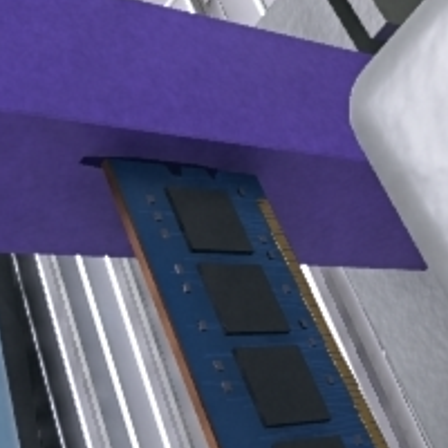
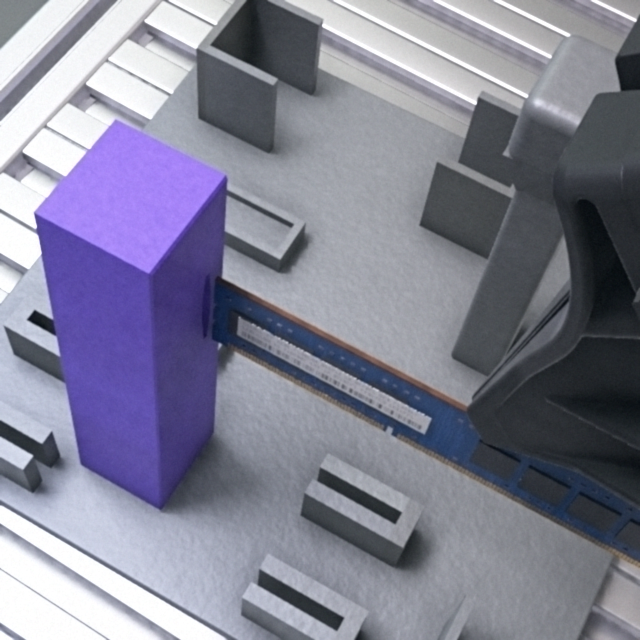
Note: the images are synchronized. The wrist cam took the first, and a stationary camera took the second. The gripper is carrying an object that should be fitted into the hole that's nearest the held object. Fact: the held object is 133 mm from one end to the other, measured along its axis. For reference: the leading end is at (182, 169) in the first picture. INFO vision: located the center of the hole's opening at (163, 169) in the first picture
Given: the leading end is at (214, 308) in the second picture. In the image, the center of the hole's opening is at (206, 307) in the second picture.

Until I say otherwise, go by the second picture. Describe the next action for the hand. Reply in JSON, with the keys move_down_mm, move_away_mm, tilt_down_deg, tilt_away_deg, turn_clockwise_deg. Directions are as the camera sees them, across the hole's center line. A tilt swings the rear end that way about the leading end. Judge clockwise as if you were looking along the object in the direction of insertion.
{"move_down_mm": 0.8, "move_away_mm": -2.6, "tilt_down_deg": 0, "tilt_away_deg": -1, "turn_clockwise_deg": 0}

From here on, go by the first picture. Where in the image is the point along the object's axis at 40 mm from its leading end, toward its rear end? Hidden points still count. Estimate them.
(286, 405)

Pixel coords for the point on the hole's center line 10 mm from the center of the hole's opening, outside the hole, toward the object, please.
(185, 221)

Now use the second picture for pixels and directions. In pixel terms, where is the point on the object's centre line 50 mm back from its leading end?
(382, 397)

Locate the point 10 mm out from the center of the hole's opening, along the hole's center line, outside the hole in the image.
(239, 325)

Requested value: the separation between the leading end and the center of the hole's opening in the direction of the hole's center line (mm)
1.4 mm

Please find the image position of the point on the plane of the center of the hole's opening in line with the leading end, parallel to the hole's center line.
(209, 306)

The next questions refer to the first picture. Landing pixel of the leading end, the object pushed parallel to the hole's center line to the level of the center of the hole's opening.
(179, 162)
